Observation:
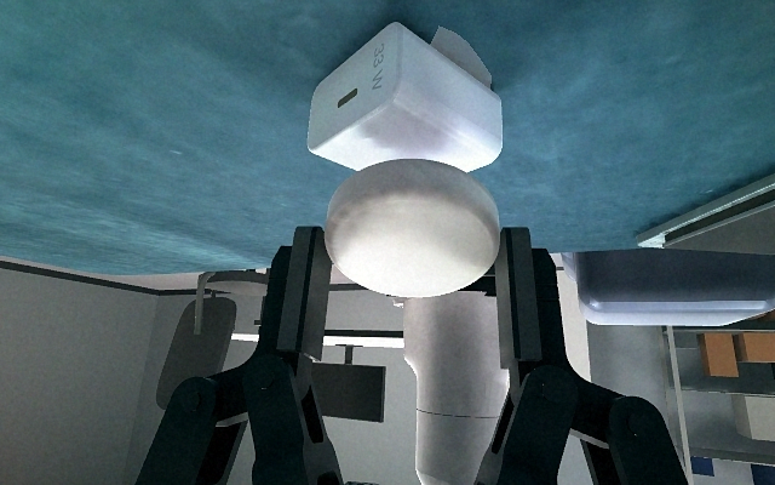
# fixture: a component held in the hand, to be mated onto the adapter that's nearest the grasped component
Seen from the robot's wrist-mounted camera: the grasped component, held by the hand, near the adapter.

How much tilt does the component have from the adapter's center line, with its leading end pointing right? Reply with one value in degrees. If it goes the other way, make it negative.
1
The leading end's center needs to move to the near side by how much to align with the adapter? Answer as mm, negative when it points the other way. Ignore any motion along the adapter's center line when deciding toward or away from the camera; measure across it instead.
-5
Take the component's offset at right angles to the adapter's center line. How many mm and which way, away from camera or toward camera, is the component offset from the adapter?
5 mm toward the camera.
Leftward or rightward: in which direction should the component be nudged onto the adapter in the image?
Leftward
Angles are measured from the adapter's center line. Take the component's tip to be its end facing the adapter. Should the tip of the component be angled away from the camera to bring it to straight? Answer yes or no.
no
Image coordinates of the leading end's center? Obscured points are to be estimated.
[411, 224]
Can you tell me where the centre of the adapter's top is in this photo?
[402, 158]
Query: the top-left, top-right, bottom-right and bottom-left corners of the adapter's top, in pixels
[308, 154], [389, 101], [497, 162], [411, 194]
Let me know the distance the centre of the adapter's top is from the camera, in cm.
15.2 cm
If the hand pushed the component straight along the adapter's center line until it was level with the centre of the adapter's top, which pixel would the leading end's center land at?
[414, 151]
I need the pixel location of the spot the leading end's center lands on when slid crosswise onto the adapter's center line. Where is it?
[399, 228]
